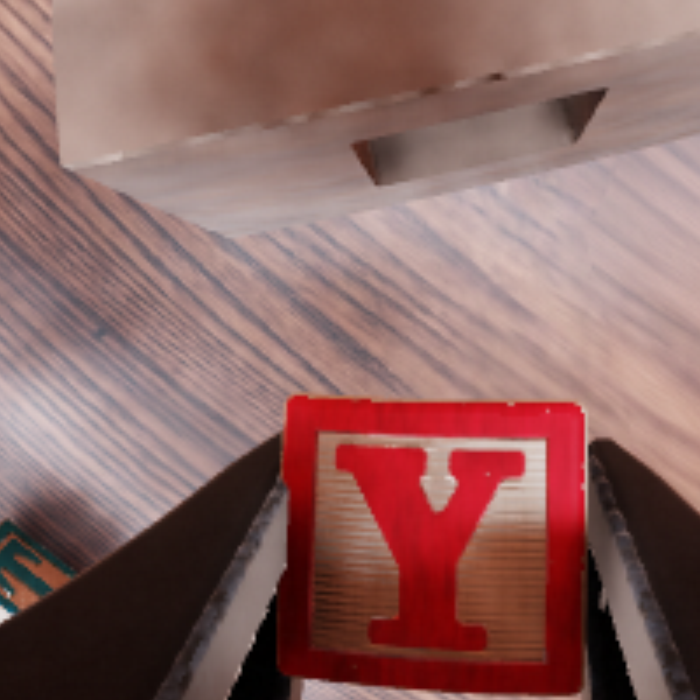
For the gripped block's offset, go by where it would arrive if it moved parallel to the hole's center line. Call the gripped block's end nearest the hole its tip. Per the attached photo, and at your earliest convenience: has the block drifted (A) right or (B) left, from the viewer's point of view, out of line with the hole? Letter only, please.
B
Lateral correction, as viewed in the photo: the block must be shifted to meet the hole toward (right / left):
Right
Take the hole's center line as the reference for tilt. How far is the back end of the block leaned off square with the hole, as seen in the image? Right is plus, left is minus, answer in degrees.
-14°
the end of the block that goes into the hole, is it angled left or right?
right
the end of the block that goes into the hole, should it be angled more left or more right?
left
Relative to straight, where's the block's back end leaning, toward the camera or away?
It's leaning toward the camera.
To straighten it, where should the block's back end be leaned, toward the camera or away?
It should be leaned away from the camera.
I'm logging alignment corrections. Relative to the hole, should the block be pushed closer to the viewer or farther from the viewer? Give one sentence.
It should be pushed farther from the viewer.
